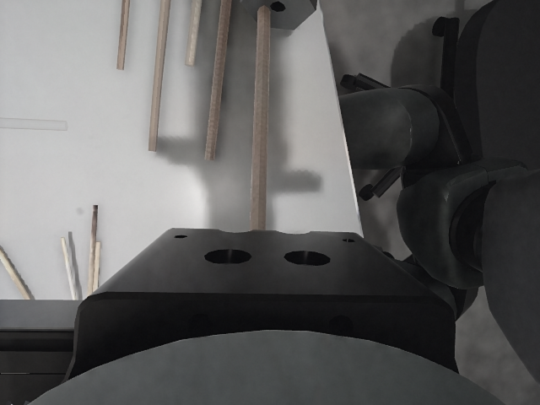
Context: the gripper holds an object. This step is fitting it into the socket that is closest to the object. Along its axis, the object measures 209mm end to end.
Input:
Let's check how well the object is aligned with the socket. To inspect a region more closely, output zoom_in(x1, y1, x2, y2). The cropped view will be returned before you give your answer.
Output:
zoom_in(210, 0, 310, 100)
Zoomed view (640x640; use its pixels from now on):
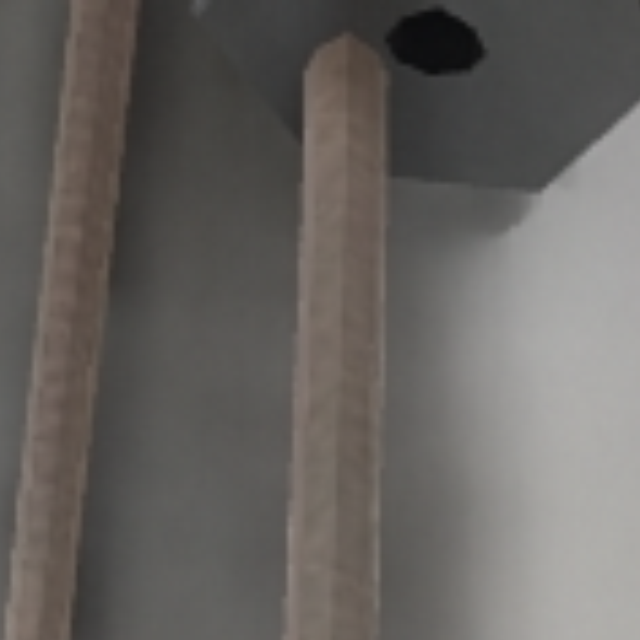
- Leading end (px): (345, 70)
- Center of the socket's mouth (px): (436, 44)
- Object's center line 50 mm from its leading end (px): (333, 533)
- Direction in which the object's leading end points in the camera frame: [0.01, -0.95, 0.31]
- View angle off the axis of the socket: 52°
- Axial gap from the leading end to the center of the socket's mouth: 3 mm
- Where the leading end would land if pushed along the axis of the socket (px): (350, 34)

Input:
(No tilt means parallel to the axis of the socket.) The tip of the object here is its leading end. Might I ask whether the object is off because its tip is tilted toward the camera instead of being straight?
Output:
No

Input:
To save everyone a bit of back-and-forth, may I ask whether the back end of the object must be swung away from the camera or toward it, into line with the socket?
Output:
Away

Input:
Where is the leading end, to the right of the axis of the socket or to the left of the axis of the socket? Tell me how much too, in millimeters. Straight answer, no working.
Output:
Left, 8 mm

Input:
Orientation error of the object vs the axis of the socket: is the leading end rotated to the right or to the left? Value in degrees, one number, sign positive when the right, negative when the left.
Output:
-4
